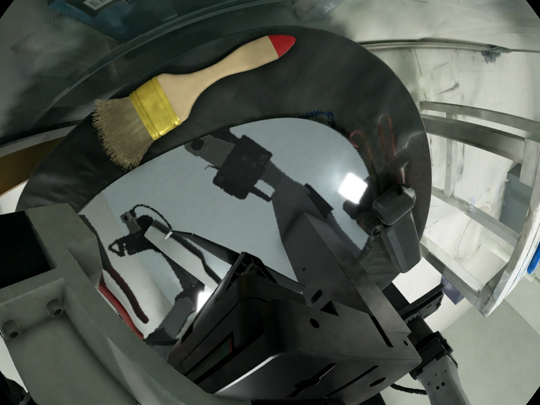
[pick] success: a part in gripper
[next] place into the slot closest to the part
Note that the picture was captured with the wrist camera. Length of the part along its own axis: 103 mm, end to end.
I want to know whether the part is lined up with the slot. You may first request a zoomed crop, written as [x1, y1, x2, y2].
[240, 260, 340, 360]
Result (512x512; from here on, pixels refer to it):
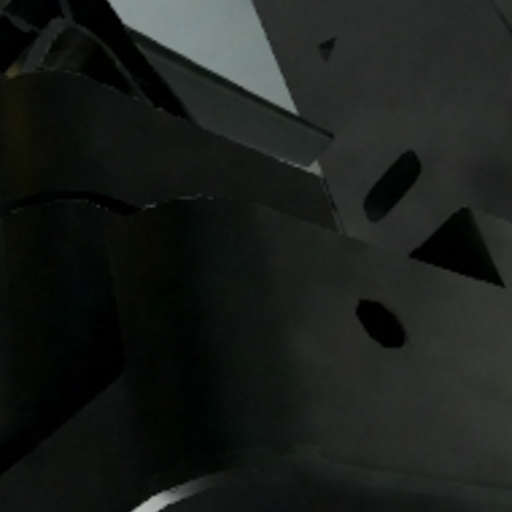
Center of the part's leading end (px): x=318, y=150
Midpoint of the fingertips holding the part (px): x=30, y=15
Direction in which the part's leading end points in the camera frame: [0.80, 0.50, 0.33]
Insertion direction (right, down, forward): [0.84, 0.41, 0.35]
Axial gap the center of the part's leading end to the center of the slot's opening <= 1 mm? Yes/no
No
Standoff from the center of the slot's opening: 1.26 cm
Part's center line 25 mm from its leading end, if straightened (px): x=175, y=108
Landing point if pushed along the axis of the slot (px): x=382, y=168
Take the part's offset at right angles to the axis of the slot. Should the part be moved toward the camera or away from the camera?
toward the camera
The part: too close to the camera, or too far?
Too far
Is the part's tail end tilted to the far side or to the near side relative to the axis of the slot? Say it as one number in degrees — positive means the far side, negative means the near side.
-1.1
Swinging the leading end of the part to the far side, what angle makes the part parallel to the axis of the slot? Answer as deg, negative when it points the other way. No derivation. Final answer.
-1.1
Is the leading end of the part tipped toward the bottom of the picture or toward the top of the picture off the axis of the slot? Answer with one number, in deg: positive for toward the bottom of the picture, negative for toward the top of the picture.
5.3
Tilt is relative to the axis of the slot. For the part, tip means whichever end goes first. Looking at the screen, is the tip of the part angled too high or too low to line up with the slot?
Too low
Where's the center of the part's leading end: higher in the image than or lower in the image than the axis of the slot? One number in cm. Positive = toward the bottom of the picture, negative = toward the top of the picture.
-0.24
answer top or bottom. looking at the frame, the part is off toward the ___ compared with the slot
top
